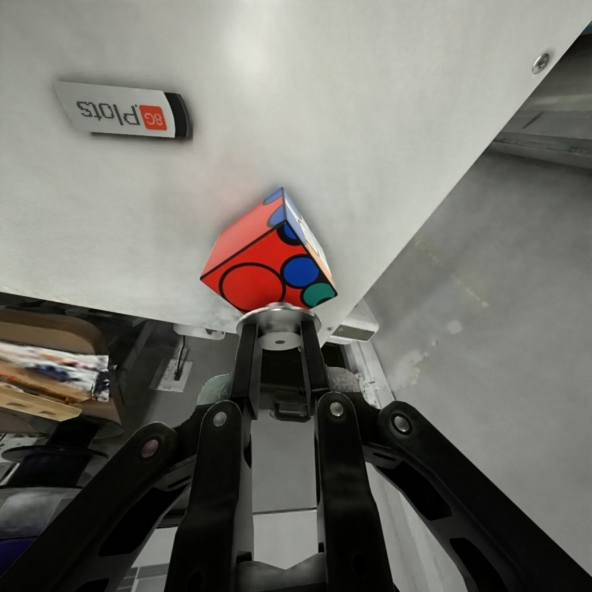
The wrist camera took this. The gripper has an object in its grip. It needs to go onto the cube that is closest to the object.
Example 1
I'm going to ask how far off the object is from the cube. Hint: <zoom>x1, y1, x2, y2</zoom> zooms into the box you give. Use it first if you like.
<zoom>150, 140, 380, 370</zoom>
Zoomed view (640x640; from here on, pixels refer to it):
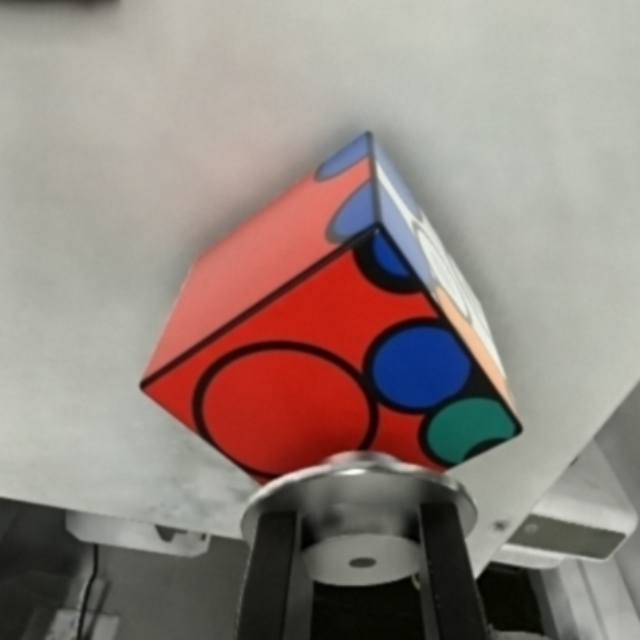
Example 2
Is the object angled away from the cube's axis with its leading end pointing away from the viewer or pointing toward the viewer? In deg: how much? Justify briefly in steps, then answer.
If it were straight, the object would be seen about 46° from end-on
It's seen about 60° from end-on
Its rear end leans 60 - 46 = 14° away from the viewer, so its leading end points toward the viewer
So: 14° toward
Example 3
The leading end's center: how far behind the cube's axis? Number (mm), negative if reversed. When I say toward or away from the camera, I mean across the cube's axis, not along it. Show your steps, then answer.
Leading end at (359, 476), cube at (343, 413)
Gap along the axis ≈ 9.9 mm
Pushed straight on, it lands at (358, 442)
Its miss has a component of 29.4 px away from the viewer
Scale that way ≈ 3.61 px/mm
Offset = 29.4 / 3.61 = 8.1 mm
So: +8.1
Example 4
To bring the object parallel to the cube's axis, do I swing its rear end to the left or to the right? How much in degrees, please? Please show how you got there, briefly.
Leading end at (359, 476)
10 mm back along its center line: (361, 522)
If it were straight, that would be at (360, 515)
The difference has a component of 0.8 px to the right
At about 5.31 px/mm, that's 0.8 / 5.31 = 0.2 mm
Its rear end leans asin(0.2 / 10) = 1° that way, so its leading end points to the left
So: 1° left
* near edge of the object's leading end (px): (360, 449)
